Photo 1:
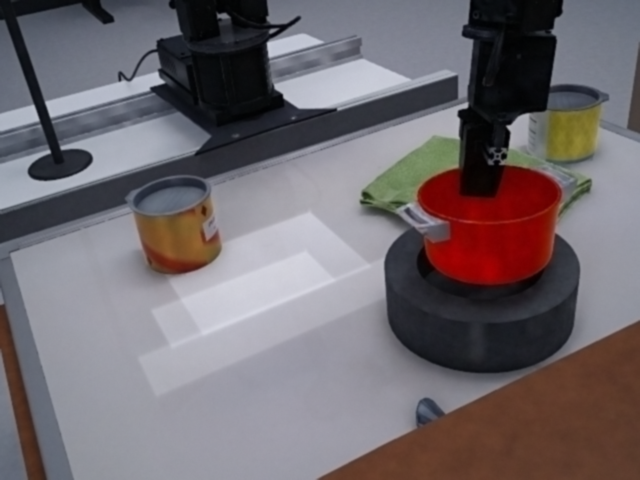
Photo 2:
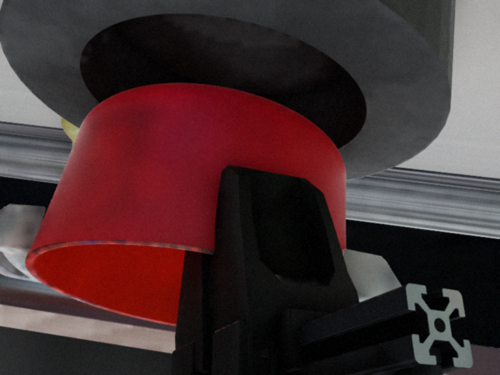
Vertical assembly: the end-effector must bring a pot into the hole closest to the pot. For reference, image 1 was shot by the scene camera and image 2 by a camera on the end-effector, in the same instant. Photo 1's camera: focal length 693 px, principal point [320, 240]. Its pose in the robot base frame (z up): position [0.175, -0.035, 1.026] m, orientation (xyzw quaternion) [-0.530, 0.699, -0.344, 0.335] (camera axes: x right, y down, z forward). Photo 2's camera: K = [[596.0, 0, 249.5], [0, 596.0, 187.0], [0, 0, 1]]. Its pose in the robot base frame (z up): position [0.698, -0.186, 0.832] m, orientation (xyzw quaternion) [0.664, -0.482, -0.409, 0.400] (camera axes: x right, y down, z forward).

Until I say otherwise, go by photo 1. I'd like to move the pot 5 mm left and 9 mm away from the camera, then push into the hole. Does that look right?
Not yet. Tilt the pot's tail end 4.0 degrees towards the camera, pivoting on its leading end. Then make that move, and slide it straight in.
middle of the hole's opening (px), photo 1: [479, 260]
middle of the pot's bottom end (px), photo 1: [487, 255]
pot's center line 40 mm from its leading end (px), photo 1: [487, 201]
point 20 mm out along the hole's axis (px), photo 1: [479, 236]
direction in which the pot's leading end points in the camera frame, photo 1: [0.11, 0.87, 0.48]
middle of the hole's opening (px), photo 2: [222, 103]
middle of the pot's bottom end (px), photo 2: [215, 150]
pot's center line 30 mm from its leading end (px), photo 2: [198, 240]
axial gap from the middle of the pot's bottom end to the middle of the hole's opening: 11 mm
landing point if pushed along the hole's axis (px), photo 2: [221, 118]
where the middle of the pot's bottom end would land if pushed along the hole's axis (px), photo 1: [487, 268]
